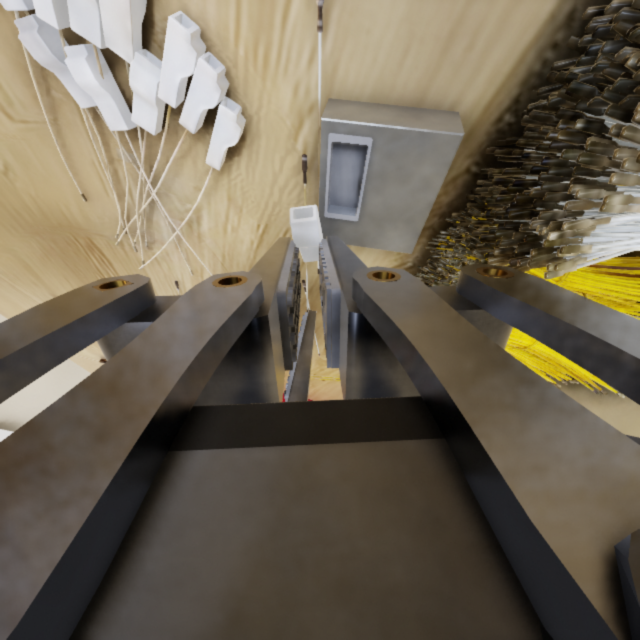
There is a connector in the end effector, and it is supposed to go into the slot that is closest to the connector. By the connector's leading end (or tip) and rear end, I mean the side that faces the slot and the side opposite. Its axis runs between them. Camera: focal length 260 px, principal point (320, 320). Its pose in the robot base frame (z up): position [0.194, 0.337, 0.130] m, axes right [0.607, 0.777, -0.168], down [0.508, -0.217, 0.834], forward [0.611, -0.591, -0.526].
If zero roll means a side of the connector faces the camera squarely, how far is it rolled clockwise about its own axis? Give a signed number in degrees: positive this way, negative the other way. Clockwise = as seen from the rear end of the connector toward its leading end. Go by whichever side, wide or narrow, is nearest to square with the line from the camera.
-8

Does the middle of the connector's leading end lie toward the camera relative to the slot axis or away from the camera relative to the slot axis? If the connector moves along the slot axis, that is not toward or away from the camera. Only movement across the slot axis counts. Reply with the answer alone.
Away

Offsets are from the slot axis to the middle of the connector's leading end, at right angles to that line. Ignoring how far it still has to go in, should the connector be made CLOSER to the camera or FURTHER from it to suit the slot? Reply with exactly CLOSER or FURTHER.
CLOSER

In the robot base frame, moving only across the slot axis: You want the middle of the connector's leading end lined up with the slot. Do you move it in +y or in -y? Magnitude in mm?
12 mm +y

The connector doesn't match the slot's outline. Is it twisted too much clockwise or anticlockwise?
anticlockwise

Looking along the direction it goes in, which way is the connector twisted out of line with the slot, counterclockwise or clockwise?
It's twisted 8° counterclockwise out of line.

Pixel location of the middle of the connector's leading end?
(309, 229)

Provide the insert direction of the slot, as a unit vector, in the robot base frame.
[0.00, 0.00, -1.00]

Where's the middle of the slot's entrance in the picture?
(345, 183)

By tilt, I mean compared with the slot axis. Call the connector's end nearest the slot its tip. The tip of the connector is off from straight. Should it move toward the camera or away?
away

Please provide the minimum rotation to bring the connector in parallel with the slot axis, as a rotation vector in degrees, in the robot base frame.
[1, -18, 0]

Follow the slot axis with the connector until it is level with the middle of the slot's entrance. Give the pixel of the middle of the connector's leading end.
(319, 192)

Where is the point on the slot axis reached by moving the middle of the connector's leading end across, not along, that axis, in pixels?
(337, 220)

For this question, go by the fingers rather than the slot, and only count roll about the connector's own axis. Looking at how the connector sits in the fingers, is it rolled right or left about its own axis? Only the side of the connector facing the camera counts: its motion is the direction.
Left

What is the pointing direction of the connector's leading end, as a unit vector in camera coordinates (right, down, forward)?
[-0.04, -0.94, 0.33]

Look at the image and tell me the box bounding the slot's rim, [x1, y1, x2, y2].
[327, 141, 368, 216]

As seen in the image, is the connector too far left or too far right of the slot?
Too far left

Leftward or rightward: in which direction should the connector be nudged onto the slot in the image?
Rightward

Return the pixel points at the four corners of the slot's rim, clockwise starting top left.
(331, 141), (368, 145), (356, 216), (327, 212)

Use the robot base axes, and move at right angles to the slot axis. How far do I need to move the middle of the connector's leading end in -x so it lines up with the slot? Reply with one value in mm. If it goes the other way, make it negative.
-2

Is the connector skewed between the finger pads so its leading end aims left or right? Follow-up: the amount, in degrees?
0°

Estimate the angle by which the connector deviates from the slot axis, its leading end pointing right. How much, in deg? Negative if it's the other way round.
-14

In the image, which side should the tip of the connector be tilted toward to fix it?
Right

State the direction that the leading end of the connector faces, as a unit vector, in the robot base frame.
[-0.30, -0.02, -0.95]
